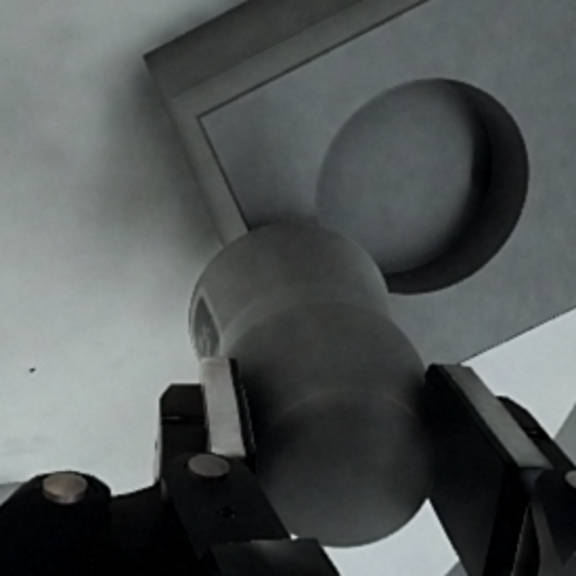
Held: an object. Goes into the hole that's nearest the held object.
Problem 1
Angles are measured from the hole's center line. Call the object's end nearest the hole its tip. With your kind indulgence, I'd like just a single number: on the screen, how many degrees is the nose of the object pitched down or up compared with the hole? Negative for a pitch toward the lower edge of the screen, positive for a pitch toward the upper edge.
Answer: +2°
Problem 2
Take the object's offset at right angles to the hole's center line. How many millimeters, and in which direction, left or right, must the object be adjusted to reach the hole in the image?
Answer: 30 mm, right
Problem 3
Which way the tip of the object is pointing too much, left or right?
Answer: It points too much to the right.
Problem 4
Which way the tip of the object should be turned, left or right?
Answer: It should be turned to the left.
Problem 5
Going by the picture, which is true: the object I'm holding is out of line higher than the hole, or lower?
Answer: lower
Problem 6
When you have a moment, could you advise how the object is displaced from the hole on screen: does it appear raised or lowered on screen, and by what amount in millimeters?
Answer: Lowered, 28 mm
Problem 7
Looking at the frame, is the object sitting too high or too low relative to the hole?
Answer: Too low
